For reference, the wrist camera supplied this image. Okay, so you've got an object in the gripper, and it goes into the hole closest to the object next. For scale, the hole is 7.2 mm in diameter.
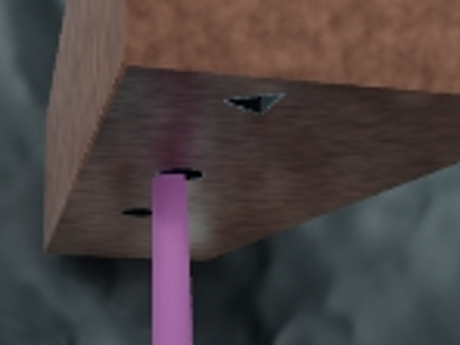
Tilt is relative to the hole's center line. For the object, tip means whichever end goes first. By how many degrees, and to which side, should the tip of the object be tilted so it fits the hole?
3° to the right
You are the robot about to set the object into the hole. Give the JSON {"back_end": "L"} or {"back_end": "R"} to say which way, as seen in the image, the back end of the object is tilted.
{"back_end": "R"}
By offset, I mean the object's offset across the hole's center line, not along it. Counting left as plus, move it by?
-2 mm
